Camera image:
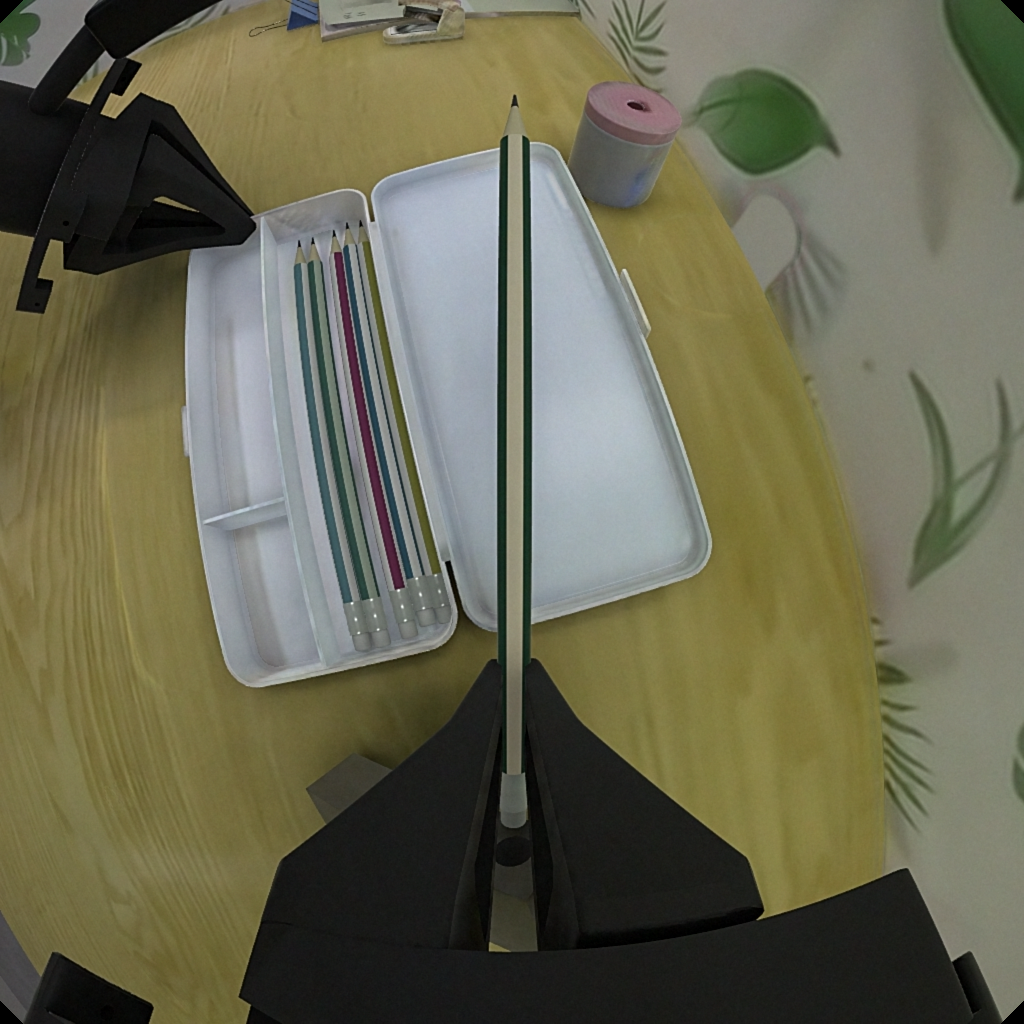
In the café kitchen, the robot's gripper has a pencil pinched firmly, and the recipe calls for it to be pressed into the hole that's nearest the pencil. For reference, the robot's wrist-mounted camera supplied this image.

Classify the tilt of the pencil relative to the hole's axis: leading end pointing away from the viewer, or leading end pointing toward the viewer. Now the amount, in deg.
Toward, 5°

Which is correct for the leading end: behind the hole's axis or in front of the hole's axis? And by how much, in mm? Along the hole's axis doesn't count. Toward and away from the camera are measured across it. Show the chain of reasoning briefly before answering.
Leading end at [513, 821], hole at [512, 851]
Gap along the axis ≈ 1.7 mm
Pushed straight in, it lands at [514, 825]
Its miss has a component of 23.9 px away from the viewer
Scale that way ≈ 2.76 px/mm
Offset = 23.9 / 2.76 = 8.7 mm
=> Behind, 8.7 mm

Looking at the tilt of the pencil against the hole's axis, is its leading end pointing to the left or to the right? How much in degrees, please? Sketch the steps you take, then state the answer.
Leading end at [513, 821]
50 mm back along its center line: [514, 649]
If it were straight, that would be at [464, 666]
The difference has a component of 53.4 px to the right
At about 4.6 px/mm, that's 53.4 / 4.6 = 11.6 mm
Its rear end leans asin(11.6 / 50) = 13° that way, so its leading end points to the left
=> Left, 13°
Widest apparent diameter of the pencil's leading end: 25 px
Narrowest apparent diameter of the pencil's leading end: 15 px
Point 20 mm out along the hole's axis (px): [494, 800]
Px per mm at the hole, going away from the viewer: 2.9
